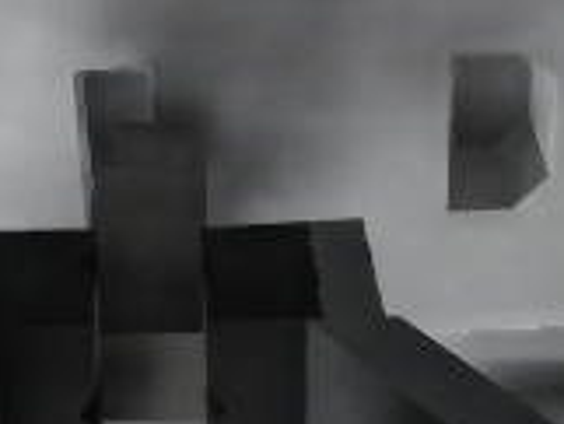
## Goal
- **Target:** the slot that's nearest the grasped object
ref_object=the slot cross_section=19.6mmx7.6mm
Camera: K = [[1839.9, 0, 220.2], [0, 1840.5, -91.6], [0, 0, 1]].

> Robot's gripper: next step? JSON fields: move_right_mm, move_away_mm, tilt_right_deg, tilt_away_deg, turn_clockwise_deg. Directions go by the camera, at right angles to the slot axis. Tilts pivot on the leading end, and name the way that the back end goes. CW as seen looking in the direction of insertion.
{"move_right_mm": -3.6, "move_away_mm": -3.4, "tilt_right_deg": 0, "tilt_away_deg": -1, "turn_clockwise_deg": -2}

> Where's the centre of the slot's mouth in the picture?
[118, 154]

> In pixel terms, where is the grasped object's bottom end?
[154, 199]

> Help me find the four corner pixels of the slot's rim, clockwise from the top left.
[73, 70], [151, 67], [162, 233], [87, 236]

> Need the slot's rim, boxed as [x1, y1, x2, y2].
[73, 67, 162, 236]

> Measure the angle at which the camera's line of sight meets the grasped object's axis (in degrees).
36°

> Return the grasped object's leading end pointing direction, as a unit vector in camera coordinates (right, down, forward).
[-0.03, -0.46, 0.89]

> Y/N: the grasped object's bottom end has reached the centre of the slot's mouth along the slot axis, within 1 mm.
no

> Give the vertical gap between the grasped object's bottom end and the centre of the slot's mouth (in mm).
2.8 mm

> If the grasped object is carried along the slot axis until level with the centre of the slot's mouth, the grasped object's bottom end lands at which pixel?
[154, 183]
